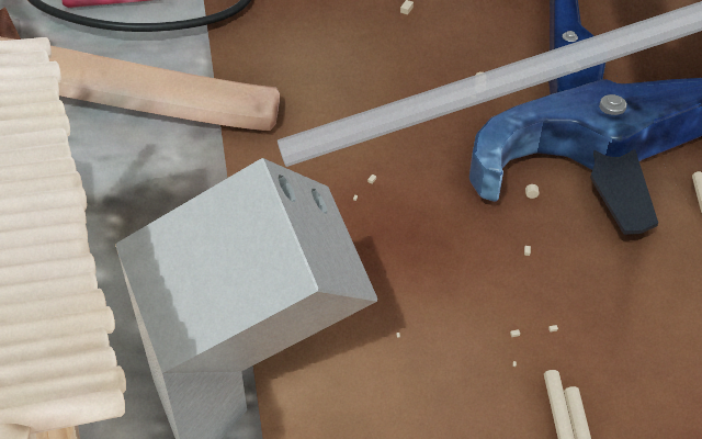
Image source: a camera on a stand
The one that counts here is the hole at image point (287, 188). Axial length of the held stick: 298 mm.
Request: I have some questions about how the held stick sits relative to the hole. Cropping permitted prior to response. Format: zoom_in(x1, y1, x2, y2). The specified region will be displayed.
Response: zoom_in(250, 80, 430, 260)
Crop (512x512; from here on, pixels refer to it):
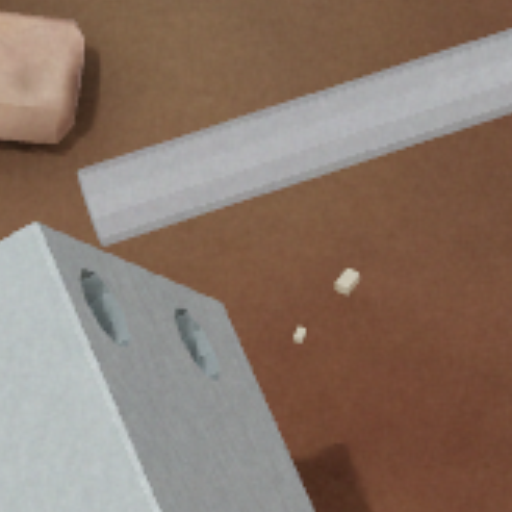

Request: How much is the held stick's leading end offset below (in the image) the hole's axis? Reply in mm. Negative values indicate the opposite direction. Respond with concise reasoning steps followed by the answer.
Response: Leading end at (88, 208), hole at (105, 307)
Gap along the axis ≈ 1.3 mm
Pushed straight in, it lands at (77, 215)
Its miss has a component of 93.8 px toward the top of the picture
Scale that way ≈ 11.3 px/mm
Offset = 93.8 / 11.3 = 8.3 mm
Answer: -8.3

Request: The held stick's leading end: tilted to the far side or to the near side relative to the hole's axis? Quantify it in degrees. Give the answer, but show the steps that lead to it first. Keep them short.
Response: If it were straight, the held stick would be seen about 73° from end-on
It's seen about 88° from end-on
Its rear end leans 88 - 73 = 15° to the far side, so its leading end points to the near side
Answer: Near side, 15 deg

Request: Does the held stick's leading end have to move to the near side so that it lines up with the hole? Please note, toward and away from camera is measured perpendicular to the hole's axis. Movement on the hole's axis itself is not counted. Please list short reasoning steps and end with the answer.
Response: Leading end at (88, 208), hole at (105, 307)
Gap along the axis ≈ 1.3 mm
Pushed straight in, it lands at (77, 215)
Its miss has a component of 22.1 px to the far side
Scale that way ≈ 3.39 px/mm
Offset = 22.1 / 3.39 = 6.5 mm
Answer: Yes

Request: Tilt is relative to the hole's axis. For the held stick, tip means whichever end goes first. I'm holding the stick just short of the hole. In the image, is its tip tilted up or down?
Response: Up

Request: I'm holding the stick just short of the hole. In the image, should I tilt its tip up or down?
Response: Down
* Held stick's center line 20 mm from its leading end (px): (300, 139)
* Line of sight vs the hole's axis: 72 deg
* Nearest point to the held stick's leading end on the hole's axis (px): (117, 301)
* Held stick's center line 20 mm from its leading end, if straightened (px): (277, 99)
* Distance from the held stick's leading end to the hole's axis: 10.5 mm
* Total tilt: 19 deg
